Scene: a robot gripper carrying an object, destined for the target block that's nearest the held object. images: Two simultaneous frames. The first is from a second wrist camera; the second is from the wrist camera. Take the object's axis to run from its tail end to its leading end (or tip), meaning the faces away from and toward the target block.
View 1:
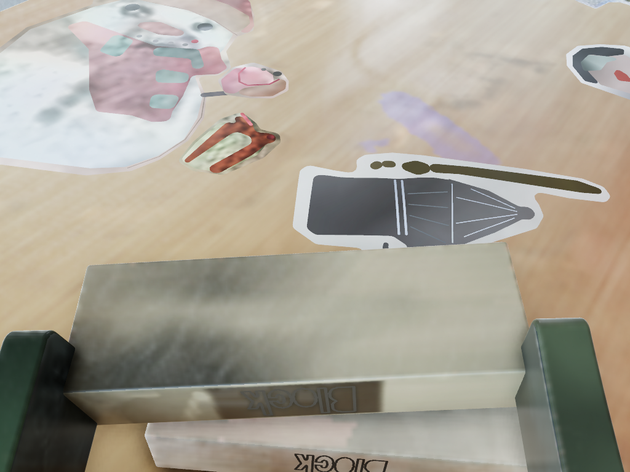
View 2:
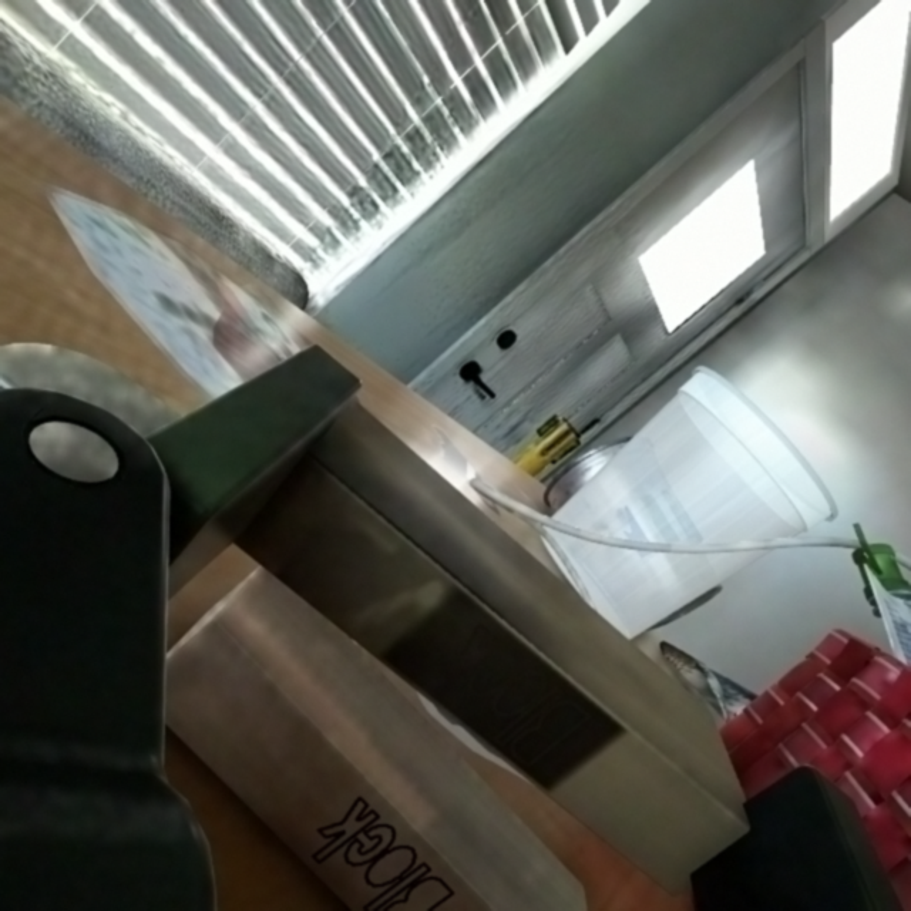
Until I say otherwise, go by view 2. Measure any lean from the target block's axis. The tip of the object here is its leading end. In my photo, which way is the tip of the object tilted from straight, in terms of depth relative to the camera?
Away from the camera
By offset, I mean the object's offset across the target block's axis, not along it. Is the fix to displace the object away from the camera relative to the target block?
Yes
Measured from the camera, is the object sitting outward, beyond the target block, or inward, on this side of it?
Inward
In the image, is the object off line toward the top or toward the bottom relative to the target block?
Toward the top
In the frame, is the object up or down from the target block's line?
It's up from the line in the frame.
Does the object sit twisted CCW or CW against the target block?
It sits twisted 5° CCW.
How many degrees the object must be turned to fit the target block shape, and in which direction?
5° clockwise
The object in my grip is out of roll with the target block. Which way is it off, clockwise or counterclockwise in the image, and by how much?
Counterclockwise, by 5°.
